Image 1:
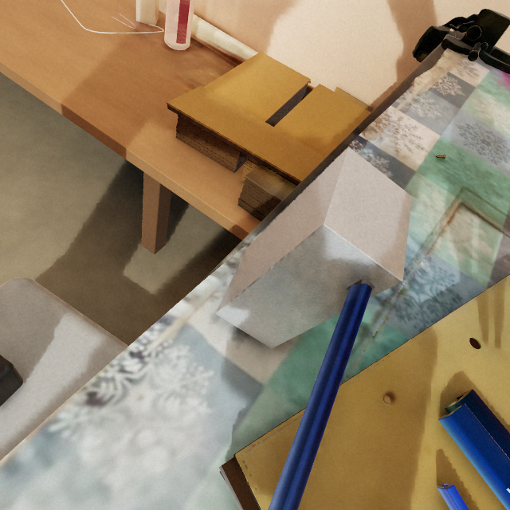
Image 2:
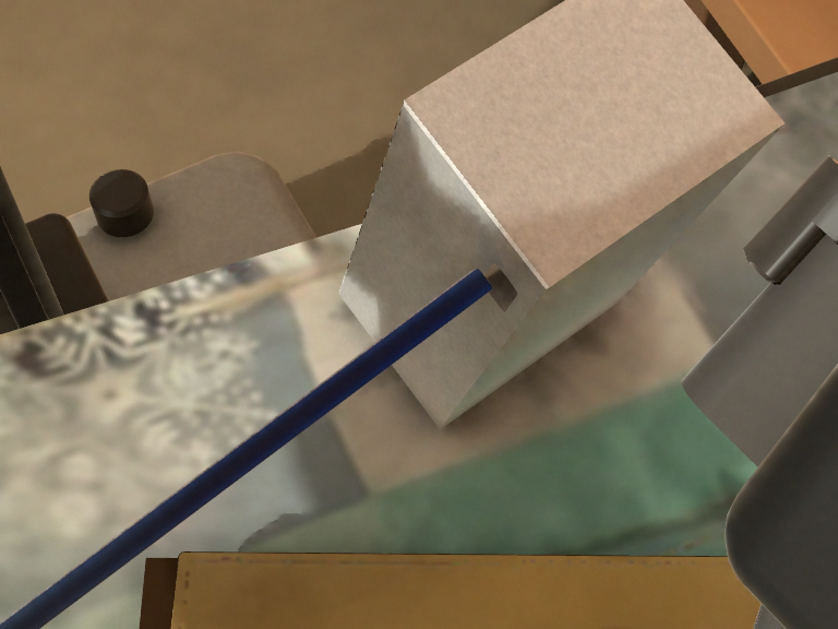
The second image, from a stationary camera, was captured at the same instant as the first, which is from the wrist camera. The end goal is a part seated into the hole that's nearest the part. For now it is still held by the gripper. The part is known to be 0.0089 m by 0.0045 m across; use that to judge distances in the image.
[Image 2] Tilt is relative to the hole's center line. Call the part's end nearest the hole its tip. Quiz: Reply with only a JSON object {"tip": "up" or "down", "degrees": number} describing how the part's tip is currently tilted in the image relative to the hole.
{"tip": "up", "degrees": 2}

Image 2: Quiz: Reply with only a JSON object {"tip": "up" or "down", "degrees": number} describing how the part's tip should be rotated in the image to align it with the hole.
{"tip": "down", "degrees": 2}

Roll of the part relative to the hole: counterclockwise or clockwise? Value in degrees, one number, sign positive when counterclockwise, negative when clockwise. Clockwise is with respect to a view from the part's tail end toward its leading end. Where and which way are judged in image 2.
-11

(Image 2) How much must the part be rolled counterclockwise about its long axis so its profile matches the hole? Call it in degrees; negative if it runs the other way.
11

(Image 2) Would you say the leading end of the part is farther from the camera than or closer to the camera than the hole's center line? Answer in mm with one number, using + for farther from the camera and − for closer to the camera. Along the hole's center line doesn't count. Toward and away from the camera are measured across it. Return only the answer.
-3

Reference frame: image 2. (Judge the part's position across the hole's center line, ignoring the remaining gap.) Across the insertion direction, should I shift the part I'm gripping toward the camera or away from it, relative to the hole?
I should shift it away from the camera.

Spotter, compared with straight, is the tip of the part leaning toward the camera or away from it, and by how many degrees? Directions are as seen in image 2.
Toward the camera, 13°

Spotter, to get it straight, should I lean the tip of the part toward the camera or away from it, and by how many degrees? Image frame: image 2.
Away from the camera, 13°
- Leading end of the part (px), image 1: [361, 286]
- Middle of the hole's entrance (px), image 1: [360, 287]
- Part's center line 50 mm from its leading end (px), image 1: [320, 403]
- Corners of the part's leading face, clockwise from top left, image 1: [350, 285], [366, 282], [373, 288], [356, 290]
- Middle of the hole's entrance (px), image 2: [499, 287]
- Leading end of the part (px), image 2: [482, 279]
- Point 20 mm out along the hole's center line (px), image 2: [410, 348]
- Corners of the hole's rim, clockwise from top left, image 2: [494, 260], [519, 292], [504, 313], [480, 282]
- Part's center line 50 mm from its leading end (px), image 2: [250, 452]
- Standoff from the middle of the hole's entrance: 3 mm
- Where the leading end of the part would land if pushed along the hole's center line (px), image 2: [496, 269]
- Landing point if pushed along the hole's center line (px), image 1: [362, 281]
